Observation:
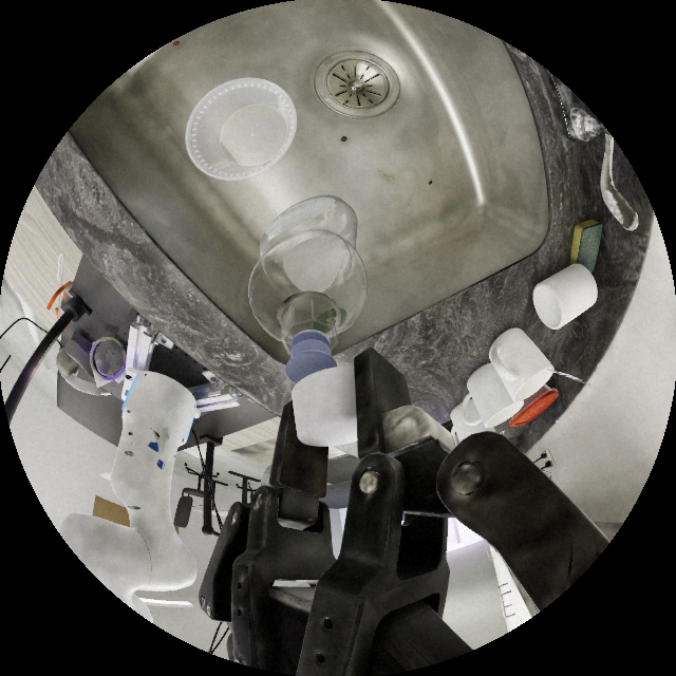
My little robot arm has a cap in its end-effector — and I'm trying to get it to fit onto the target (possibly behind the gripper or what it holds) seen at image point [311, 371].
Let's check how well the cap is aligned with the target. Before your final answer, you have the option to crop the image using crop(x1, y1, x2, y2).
crop(250, 310, 400, 460)
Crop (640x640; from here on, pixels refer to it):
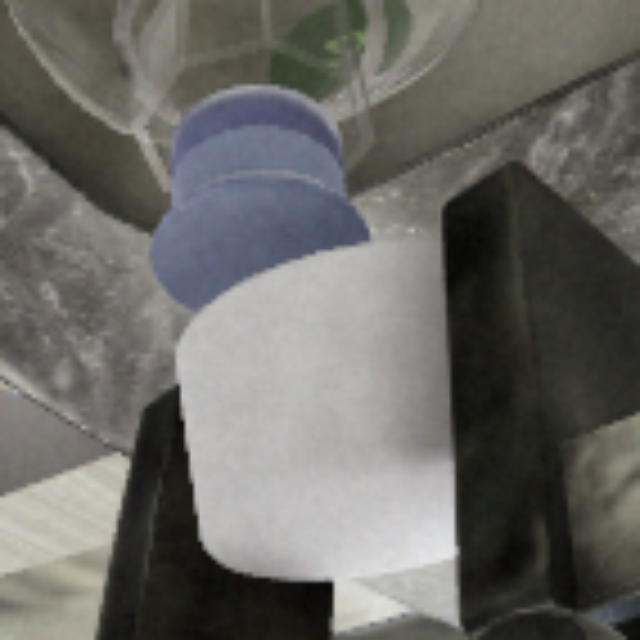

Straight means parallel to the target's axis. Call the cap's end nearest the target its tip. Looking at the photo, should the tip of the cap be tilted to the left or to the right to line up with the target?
To the right.

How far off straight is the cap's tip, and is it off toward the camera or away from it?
8°, toward the camera

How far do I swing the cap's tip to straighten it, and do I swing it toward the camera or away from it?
8°, away from the camera

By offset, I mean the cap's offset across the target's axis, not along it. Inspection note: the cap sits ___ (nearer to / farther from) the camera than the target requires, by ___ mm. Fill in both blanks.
Farther from, 1.6 mm

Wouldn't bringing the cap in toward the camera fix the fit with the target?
Yes

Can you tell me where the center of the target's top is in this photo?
x=262, y=262

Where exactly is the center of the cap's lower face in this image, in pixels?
x=357, y=340

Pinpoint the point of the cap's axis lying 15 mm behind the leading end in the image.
x=392, y=497

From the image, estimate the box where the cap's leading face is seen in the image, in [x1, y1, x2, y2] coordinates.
[175, 239, 533, 416]

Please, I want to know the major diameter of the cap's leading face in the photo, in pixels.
362 px

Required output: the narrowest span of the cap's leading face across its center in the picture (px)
165 px

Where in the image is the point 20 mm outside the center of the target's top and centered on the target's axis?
x=276, y=451

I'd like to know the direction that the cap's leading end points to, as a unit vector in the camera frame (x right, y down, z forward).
[-0.19, -0.75, 0.63]

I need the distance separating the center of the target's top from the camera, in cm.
9.3 cm

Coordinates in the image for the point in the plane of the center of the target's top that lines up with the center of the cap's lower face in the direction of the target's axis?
x=347, y=264
